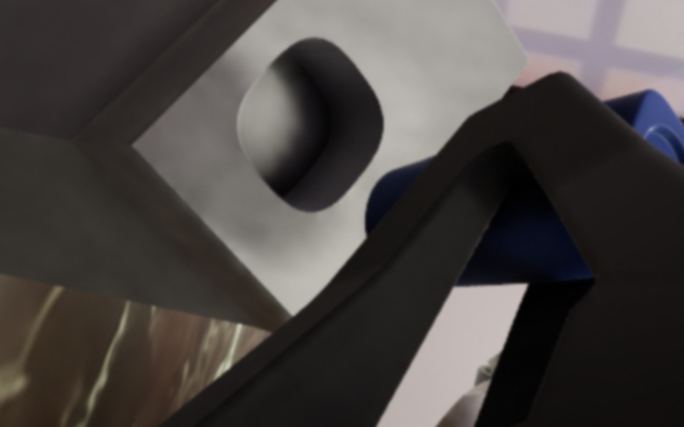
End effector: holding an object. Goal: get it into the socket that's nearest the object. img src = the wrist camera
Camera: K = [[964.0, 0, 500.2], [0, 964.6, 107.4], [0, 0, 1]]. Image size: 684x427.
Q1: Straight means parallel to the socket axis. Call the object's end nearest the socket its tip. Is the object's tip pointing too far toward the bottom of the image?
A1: Yes
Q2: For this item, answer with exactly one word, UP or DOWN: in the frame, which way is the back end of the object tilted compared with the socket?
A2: UP
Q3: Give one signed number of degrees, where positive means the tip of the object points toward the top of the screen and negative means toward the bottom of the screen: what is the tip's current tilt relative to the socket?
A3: -14
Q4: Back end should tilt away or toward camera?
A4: toward
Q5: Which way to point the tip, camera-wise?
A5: Away from the camera.
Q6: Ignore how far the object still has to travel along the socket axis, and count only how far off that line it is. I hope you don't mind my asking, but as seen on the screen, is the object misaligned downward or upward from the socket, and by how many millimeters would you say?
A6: Downward, 13 mm
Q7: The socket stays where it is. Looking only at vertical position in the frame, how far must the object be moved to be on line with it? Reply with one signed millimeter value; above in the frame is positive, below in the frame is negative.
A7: +13 mm
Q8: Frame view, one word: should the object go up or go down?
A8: up
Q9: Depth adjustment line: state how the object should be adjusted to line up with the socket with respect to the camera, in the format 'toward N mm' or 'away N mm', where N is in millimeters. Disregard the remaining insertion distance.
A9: toward 7 mm
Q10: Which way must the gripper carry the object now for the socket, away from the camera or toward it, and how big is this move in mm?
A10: Toward the camera, 7 mm.
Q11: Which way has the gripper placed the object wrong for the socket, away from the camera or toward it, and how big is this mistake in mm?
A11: Away from the camera, 7 mm.
